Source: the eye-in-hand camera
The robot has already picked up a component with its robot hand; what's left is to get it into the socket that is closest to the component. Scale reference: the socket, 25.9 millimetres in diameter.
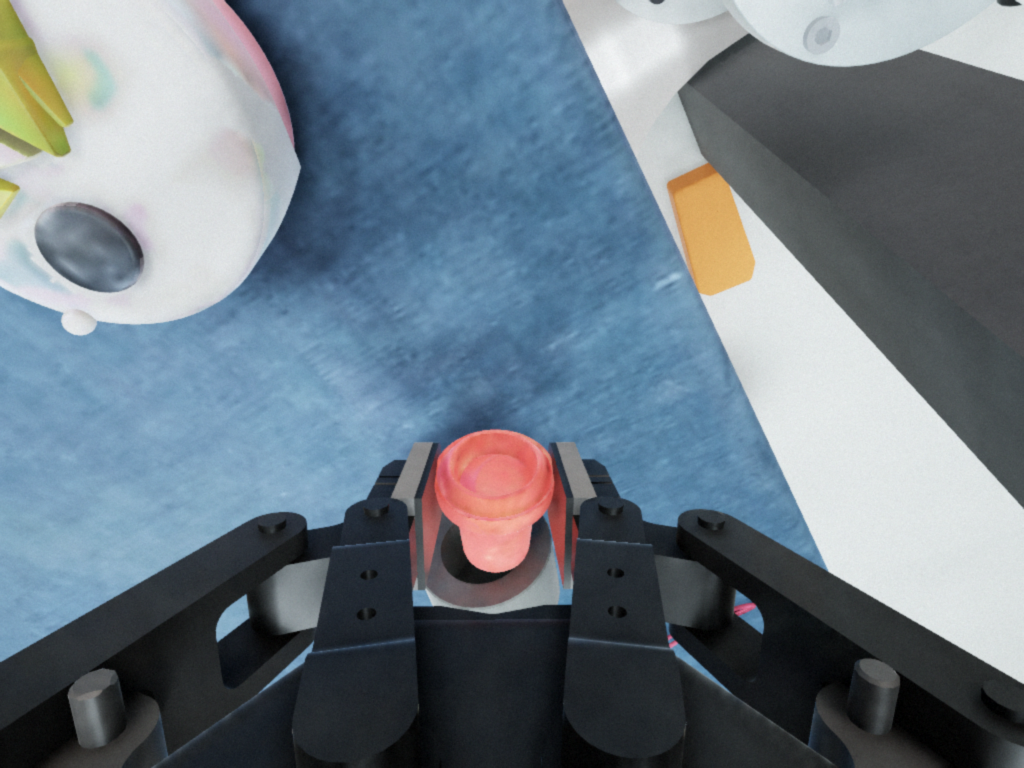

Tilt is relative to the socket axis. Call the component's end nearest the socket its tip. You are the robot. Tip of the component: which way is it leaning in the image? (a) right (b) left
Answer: b
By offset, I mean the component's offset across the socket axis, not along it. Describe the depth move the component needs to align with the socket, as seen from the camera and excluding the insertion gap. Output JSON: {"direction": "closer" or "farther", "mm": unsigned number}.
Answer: {"direction": "farther", "mm": 4.5}
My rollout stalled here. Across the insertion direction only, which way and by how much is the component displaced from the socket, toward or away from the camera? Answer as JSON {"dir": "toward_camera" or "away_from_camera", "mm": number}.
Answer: {"dir": "toward_camera", "mm": 4.5}
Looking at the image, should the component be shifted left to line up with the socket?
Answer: Yes
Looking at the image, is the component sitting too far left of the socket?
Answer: No
